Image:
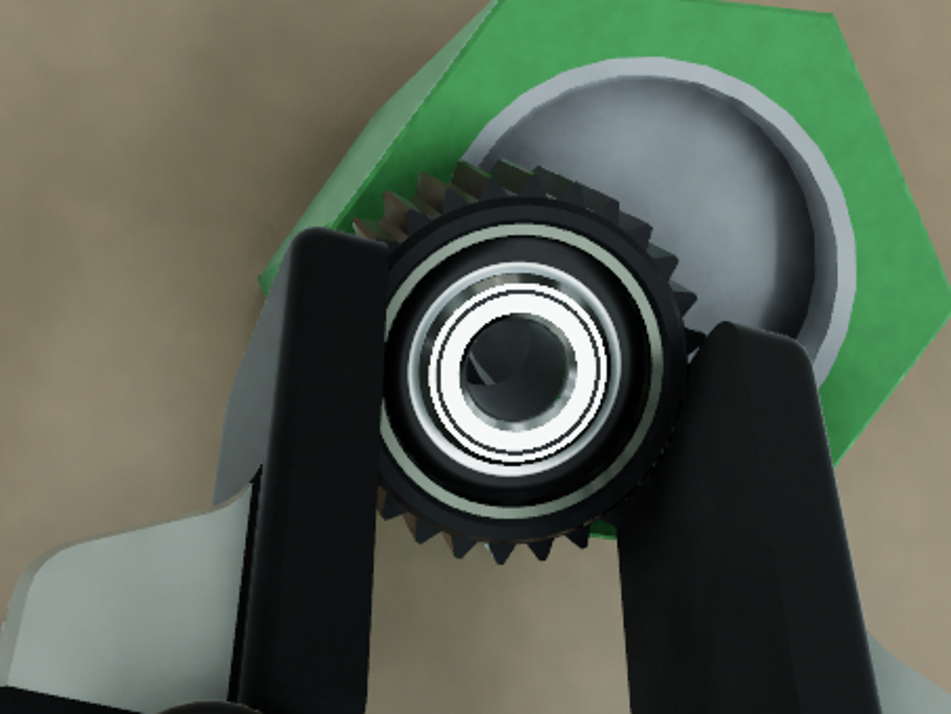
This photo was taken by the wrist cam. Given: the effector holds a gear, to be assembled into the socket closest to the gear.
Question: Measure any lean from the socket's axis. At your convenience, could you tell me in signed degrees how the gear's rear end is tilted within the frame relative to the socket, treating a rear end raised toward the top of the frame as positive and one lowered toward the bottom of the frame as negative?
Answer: -3°

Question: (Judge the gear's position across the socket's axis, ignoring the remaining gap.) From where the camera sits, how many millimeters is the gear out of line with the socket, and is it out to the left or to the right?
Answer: 12.8 mm, to the left

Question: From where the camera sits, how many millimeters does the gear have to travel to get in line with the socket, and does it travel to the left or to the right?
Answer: 12.8 mm, to the right

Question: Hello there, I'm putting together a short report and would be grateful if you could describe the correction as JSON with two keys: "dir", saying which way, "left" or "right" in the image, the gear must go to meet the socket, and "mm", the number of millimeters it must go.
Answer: {"dir": "right", "mm": 12.8}

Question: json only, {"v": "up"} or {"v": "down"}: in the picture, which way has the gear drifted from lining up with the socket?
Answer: {"v": "down"}

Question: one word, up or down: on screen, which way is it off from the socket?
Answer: down

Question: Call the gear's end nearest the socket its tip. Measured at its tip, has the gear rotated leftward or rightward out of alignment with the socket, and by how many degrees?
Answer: Leftward, 10°
